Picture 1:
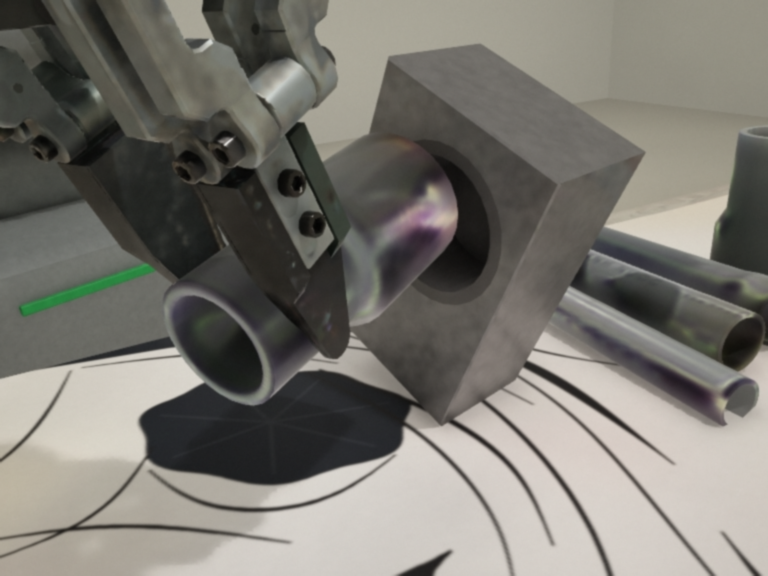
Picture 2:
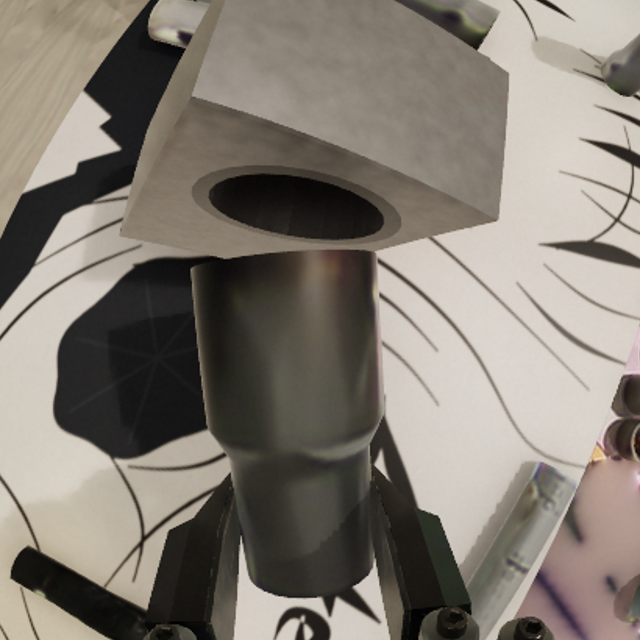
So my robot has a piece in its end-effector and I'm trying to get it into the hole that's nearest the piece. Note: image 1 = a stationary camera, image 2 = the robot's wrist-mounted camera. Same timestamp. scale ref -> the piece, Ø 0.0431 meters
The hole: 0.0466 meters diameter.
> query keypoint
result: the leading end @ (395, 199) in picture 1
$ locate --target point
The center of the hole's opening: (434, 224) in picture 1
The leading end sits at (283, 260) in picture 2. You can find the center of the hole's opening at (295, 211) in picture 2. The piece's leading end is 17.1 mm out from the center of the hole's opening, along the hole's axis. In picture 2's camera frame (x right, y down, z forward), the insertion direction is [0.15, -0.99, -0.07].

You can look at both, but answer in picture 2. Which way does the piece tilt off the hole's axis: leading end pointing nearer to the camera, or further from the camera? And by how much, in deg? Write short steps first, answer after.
If it were straight, the piece would be seen about 76° from end-on
It's seen about 86° from end-on
Its rear end leans 86 - 76 = 10° further from the camera, so its leading end points nearer to the camera
So: 10° nearer

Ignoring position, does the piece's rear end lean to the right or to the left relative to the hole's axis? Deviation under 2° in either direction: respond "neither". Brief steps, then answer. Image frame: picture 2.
Leading end at (283, 260)
50 mm back along its center line: (300, 465)
If it were straight, that would be at (250, 472)
The difference has a component of 50.8 px to the right
At about 4.15 px/mm, that's 50.8 / 4.15 = 12.2 mm
Its rear end leans asin(12.2 / 50) = 14° that way, so its leading end points to the left
So: Right

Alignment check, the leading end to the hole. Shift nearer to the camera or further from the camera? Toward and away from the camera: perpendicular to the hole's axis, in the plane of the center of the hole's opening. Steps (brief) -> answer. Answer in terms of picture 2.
Picture 2: leading end at (283, 260), hole at (295, 211)
Picture 1: leading end at (395, 199), hole at (434, 224)
Let g be the gap along the axis, d the offset away from picture 2's camera, and s the offset to the right in picture 2
s ≈ -0.7 mm
In picture 2 it looks 11.9 mm out along the axis: 0.94 g + 0.34 d = 11.9
In picture 1 it looks -11.3 mm across the axis (down is positive): 0.88 d + 0.48 s = -11.3
Solving: g = 17.2 mm, d = -12.5 mm
So: Further
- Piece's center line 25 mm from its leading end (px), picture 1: (348, 237)
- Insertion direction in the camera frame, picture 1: [0.74, -0.31, 0.61]
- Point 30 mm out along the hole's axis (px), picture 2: (275, 321)
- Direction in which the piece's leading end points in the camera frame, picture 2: [-0.06, -0.96, -0.27]
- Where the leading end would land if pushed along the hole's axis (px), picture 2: (296, 193)
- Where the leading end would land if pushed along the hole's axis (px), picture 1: (433, 187)

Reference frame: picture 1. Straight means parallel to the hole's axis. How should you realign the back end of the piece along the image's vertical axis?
Tilt it up

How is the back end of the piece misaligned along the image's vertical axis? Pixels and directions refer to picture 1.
Tilted down
